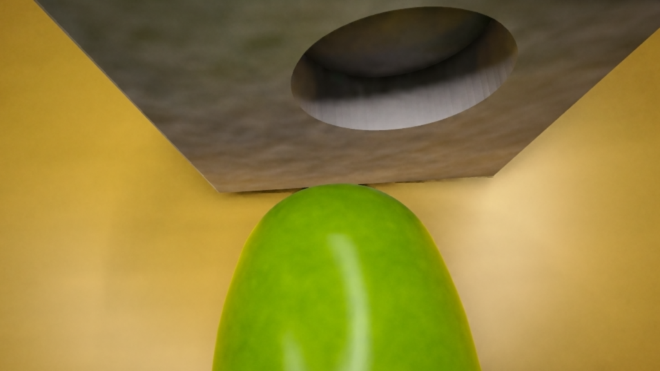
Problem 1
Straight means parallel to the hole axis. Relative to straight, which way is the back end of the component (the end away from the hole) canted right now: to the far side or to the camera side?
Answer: Far side

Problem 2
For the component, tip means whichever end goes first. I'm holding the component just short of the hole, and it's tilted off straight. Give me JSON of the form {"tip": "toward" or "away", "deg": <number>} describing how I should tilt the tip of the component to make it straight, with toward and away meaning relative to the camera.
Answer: {"tip": "away", "deg": 5}

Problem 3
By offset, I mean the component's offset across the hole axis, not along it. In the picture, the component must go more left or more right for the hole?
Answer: More right

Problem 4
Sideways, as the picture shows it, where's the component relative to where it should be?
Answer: Too far left

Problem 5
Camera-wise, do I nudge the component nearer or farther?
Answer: nearer

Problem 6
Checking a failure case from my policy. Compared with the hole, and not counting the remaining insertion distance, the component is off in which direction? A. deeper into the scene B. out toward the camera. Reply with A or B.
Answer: A

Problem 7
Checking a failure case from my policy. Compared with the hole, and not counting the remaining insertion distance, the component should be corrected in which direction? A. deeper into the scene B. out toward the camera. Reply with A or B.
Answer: B
